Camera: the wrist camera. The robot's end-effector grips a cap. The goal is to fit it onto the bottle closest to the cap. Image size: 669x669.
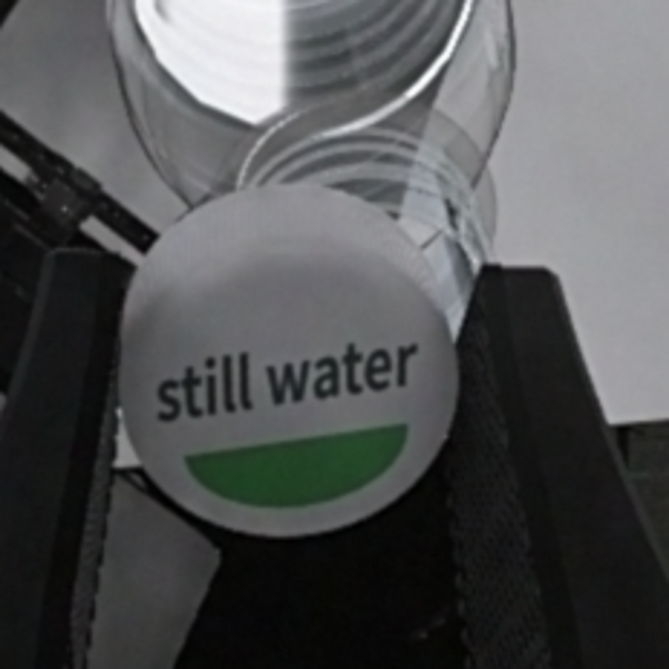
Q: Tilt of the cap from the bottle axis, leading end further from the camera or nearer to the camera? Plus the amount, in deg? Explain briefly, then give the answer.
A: If it were straight, the cap would be seen about 34° from end-on
It's seen about 30° from end-on
Its tail end leans 34 - 30 = 4° nearer to the camera, so its leading end points further from the camera
Final answer: 4 degrees further
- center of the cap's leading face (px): (284, 330)
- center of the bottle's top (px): (370, 312)
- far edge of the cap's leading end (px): (306, 465)
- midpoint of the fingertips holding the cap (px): (291, 320)
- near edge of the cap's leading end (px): (260, 184)
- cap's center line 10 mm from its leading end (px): (289, 385)
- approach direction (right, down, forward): [-0.09, -0.40, 0.91]
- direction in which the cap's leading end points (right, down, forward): [-0.08, -0.32, 0.94]
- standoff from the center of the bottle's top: 2.0 mm
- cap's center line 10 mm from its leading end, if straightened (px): (291, 392)
